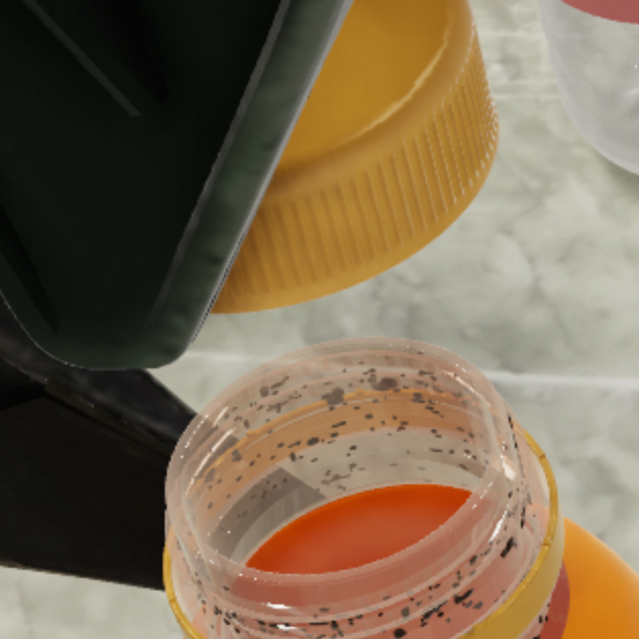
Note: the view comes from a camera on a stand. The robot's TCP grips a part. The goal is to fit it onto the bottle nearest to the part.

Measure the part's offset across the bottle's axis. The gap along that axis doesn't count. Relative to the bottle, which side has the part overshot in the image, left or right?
Right
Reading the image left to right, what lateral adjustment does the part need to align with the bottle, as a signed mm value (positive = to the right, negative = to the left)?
-3 mm
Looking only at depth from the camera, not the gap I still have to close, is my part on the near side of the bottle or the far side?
It's on the far side.
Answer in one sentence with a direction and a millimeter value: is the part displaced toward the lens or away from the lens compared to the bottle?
It is displaced 1 mm away from the lens.
